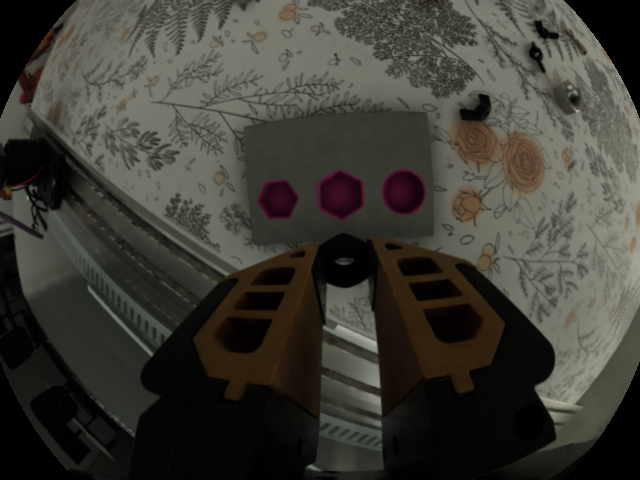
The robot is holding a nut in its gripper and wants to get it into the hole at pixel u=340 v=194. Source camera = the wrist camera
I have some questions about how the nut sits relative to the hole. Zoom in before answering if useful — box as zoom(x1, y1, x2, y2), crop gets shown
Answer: zoom(240, 140, 430, 330)
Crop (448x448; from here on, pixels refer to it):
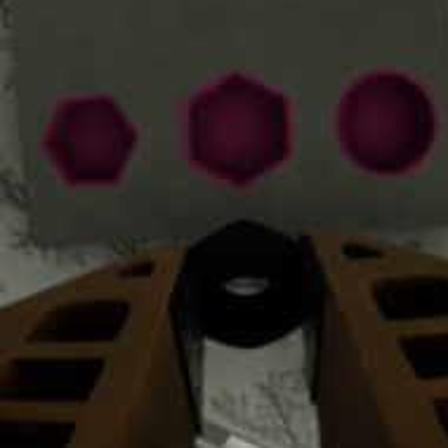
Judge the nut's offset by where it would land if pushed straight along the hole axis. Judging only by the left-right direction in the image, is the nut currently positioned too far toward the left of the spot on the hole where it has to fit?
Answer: No
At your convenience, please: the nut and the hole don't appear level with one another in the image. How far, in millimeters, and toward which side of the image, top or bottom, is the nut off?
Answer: Toward the bottom, 21.8 mm
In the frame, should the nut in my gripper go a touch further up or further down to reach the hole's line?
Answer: up
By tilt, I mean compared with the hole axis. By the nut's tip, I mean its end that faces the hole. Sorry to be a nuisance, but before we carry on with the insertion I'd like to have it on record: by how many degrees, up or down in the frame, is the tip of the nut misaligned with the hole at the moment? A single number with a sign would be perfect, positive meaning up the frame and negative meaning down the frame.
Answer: +21.4°
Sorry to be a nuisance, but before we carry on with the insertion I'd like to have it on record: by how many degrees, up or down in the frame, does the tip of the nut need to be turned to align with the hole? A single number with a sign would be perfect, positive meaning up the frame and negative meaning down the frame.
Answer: -21.4°
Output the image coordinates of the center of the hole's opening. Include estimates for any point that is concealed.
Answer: (236, 129)
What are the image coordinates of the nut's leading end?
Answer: (245, 266)
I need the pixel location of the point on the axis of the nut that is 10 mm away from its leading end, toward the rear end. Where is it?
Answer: (247, 306)
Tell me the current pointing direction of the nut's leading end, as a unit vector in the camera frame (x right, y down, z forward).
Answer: [0.05, -0.56, 0.83]
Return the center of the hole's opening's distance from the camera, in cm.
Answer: 11.5 cm
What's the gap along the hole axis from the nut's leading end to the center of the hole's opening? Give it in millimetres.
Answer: Hard to tell when looking along the axis: roughly 20 to 33 mm. A look from the side would help.
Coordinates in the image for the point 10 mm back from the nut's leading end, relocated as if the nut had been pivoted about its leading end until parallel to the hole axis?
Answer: (244, 284)
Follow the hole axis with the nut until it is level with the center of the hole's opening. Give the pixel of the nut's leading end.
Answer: (247, 233)
